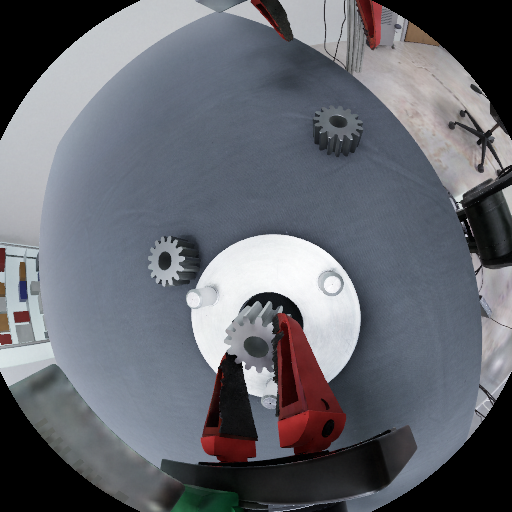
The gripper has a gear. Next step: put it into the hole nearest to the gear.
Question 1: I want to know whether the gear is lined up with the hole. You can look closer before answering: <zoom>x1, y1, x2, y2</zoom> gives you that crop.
<zoom>200, 250, 320, 370</zoom>
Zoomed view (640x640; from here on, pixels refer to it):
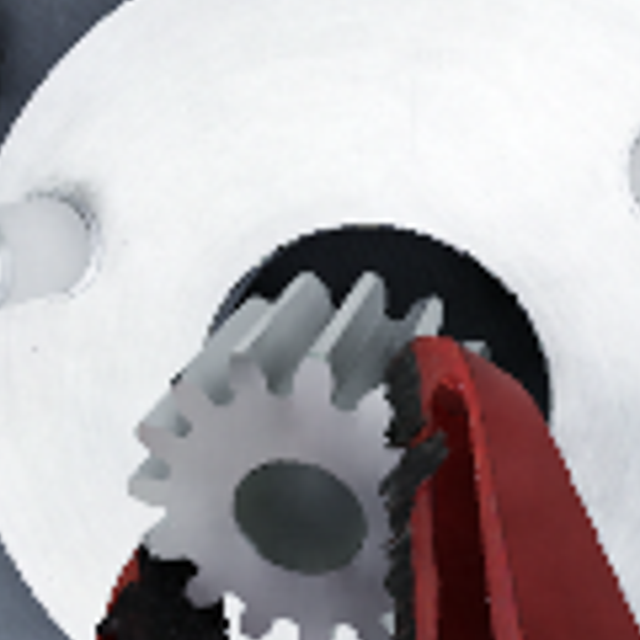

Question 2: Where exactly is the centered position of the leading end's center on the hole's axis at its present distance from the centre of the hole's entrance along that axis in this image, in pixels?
(356, 420)

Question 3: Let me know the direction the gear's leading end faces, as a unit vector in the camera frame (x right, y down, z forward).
[0.29, -0.12, 0.95]

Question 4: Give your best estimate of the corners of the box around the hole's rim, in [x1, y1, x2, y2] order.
[200, 226, 549, 562]

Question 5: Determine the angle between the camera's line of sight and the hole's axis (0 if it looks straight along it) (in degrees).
19

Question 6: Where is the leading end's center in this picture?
(354, 418)

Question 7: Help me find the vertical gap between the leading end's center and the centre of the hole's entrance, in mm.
9

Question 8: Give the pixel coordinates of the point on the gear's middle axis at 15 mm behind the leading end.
(323, 474)

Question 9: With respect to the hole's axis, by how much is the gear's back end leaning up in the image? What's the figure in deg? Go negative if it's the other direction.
-11

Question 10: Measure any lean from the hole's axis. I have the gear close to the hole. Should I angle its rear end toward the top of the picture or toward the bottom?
Top

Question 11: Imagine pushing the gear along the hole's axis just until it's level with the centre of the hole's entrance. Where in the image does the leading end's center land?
(367, 400)

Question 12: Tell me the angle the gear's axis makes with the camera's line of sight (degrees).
31

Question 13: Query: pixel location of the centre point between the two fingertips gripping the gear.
(319, 463)

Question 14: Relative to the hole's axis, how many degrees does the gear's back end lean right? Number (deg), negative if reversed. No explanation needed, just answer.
-2

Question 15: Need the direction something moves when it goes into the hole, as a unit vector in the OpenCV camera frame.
[0.26, 0.08, 0.96]

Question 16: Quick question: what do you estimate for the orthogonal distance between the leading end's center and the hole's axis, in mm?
0
